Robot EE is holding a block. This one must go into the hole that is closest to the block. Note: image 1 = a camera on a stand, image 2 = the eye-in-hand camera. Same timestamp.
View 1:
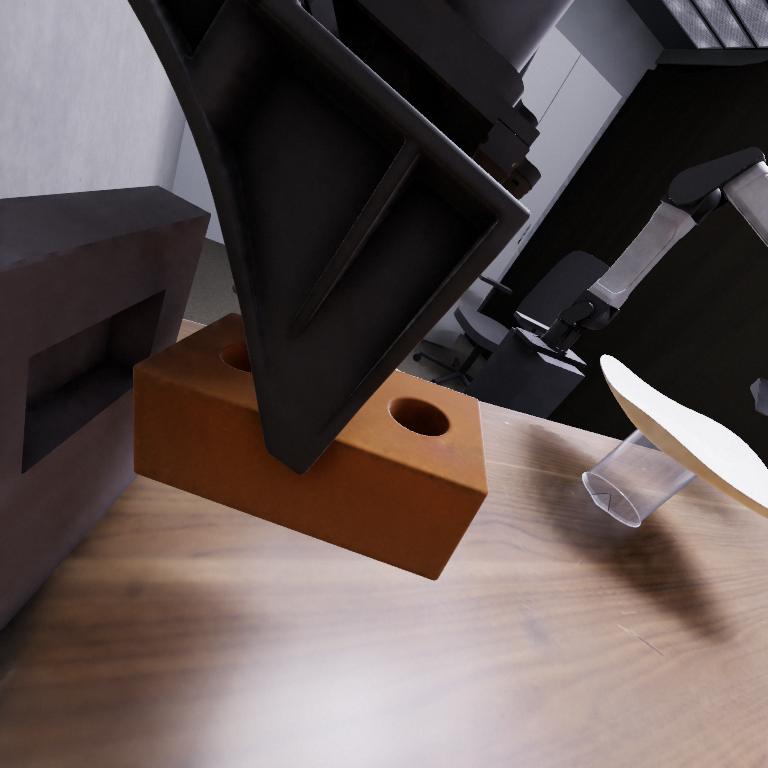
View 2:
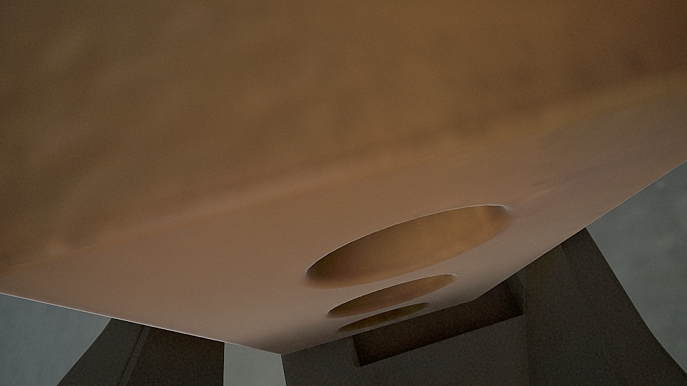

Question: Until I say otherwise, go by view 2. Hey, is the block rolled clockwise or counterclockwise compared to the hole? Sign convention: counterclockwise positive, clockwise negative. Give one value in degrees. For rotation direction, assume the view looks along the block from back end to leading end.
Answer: -1

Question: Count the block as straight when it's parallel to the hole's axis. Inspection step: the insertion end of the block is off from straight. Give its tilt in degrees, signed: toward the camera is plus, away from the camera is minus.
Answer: -11°

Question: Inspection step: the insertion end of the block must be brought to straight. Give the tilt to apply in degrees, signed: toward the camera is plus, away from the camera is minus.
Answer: 11°

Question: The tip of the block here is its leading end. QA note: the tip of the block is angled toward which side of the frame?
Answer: Left

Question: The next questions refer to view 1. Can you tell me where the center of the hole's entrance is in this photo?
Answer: [102, 370]

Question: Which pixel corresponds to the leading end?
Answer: [186, 383]

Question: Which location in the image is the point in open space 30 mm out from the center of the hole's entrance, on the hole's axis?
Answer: [198, 412]

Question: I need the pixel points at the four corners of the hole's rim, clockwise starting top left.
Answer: [28, 357], [166, 288], [144, 377], [21, 475]

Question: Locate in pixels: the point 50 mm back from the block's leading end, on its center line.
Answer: [321, 431]

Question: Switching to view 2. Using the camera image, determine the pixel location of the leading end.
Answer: [360, 258]

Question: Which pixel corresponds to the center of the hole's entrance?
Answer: [420, 277]

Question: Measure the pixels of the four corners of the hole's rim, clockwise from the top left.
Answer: [323, 249], [478, 198], [535, 310], [354, 368]

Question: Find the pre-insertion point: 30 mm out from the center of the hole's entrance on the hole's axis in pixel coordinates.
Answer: [415, 236]

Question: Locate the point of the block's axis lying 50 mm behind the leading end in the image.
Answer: [357, 190]

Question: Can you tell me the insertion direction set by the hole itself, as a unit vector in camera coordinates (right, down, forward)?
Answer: [0.20, 0.51, 0.84]

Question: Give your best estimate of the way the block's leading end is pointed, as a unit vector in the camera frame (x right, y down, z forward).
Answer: [0.04, 0.38, 0.93]

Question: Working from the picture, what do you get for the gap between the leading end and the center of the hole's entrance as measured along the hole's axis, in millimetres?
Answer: 19 mm

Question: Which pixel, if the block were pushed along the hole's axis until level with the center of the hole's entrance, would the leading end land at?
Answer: [369, 280]

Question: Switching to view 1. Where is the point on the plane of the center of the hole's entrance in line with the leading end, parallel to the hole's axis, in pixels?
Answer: [132, 358]

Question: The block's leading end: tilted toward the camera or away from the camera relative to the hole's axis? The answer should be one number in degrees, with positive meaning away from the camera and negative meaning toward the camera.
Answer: +12

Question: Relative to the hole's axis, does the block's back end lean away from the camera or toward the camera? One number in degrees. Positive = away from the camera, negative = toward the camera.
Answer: -12
